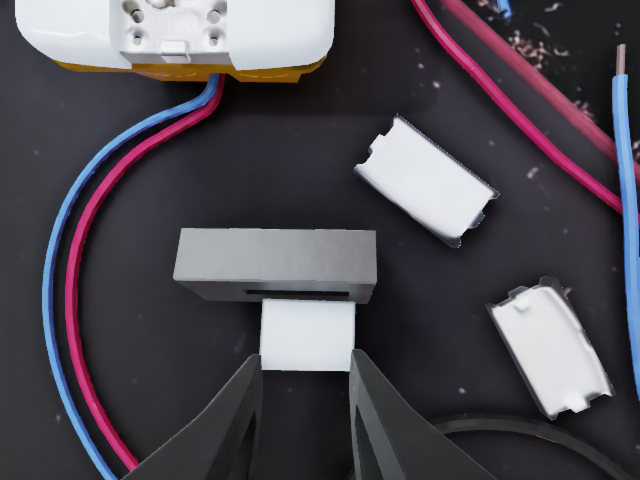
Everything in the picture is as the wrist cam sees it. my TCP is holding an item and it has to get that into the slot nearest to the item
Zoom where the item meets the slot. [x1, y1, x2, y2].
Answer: [180, 220, 410, 450]
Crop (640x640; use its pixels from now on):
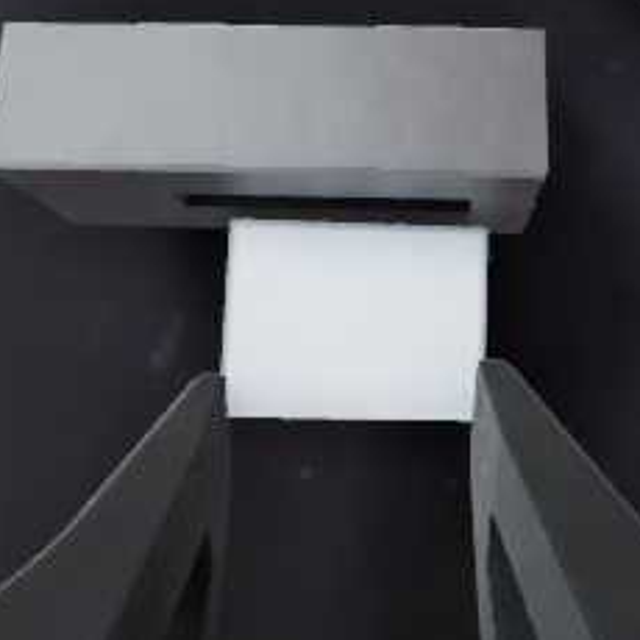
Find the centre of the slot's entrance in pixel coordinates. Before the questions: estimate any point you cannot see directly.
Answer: (324, 203)
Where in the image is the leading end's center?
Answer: (359, 223)
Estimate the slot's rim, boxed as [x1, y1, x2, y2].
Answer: [173, 193, 472, 212]
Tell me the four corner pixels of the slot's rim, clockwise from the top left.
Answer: (173, 193), (472, 199), (470, 212), (186, 206)
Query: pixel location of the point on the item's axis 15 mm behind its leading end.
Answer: (353, 367)
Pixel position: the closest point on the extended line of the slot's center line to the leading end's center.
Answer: (324, 217)
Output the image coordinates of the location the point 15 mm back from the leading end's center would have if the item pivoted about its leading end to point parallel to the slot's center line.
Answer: (354, 369)
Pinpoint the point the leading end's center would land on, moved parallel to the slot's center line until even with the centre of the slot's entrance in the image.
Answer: (360, 208)
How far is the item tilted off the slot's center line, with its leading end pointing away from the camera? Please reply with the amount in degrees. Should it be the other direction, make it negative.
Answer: -13
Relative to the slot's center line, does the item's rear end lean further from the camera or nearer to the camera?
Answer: further
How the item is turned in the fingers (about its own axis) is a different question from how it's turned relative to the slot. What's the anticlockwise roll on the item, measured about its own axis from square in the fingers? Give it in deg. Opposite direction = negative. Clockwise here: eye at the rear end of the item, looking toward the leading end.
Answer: -5
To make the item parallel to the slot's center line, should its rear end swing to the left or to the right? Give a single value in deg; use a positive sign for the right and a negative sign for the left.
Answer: 0
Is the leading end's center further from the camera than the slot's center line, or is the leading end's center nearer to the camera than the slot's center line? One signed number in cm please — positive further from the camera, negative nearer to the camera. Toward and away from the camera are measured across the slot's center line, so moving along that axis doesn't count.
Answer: 0.22
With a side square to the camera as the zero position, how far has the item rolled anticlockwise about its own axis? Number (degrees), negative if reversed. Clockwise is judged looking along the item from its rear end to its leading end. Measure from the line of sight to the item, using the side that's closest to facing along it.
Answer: -5
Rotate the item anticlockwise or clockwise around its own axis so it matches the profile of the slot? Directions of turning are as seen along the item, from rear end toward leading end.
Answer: anticlockwise
